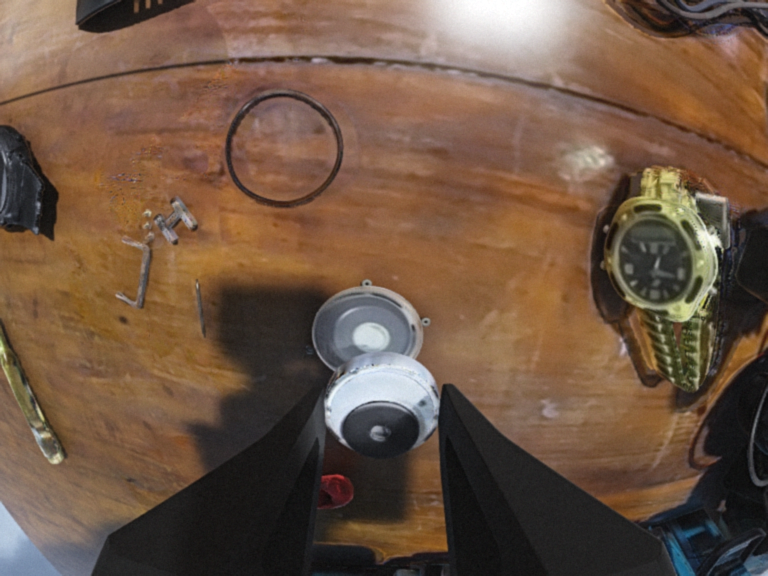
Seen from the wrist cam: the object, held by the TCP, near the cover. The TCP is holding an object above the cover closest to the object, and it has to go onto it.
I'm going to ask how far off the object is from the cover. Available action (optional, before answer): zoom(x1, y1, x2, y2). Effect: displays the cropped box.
zoom(280, 230, 540, 490)
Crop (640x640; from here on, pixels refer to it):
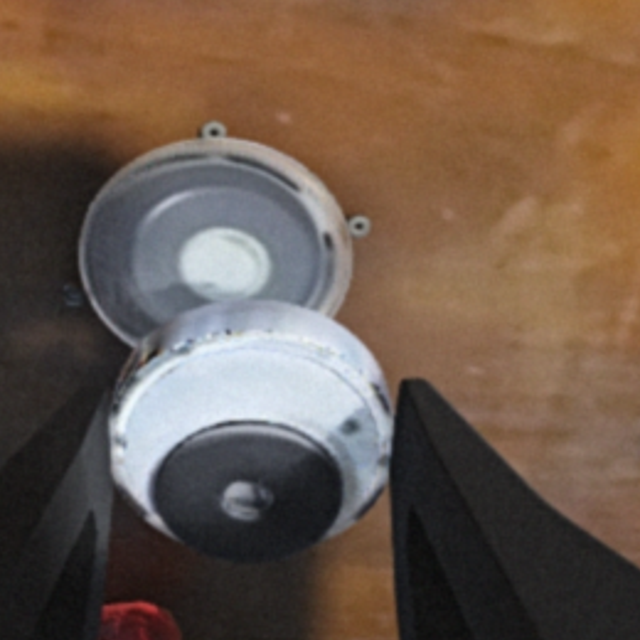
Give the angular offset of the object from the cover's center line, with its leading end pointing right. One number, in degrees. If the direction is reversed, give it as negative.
-1
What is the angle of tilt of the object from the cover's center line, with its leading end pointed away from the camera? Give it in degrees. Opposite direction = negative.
2
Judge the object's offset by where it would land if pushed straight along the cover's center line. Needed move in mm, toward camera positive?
2 mm
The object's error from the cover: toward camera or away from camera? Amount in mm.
Away from camera, 2 mm.
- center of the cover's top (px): (221, 273)
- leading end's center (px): (251, 419)
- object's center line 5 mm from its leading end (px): (251, 443)
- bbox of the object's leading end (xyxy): [113, 299, 390, 521]
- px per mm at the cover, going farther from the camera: 5.6
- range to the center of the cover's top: 14.8 cm
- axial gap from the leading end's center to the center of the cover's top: 33 mm
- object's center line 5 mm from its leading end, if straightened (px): (250, 444)
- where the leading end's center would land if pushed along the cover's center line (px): (256, 288)
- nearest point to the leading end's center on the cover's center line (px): (208, 401)
